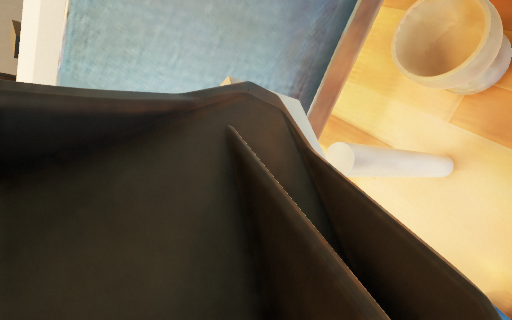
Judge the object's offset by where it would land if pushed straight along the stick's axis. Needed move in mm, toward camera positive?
-3 mm

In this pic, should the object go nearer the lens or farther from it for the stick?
Farther

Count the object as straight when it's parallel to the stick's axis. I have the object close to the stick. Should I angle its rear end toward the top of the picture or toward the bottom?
Bottom
